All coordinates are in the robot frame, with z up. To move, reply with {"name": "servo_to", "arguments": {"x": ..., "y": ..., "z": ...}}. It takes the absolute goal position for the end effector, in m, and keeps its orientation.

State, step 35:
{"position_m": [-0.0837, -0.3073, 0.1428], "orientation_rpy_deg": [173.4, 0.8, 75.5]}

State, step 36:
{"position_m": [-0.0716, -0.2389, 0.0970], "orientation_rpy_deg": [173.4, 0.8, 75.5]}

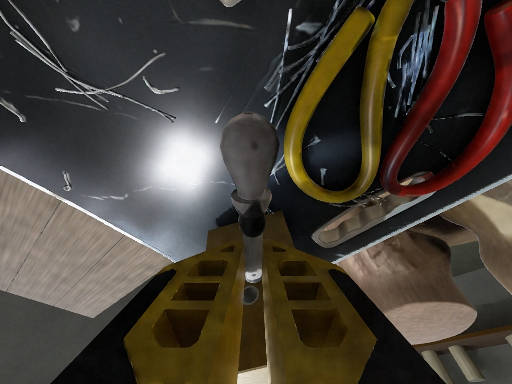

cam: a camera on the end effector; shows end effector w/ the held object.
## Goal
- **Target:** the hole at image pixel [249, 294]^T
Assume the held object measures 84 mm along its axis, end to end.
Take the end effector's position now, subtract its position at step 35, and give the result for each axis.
[0.0121, 0.0684, -0.0458]
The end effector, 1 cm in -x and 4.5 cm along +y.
{"name": "servo_to", "arguments": {"x": -0.0816, "y": -0.1939, "z": 0.0970}}
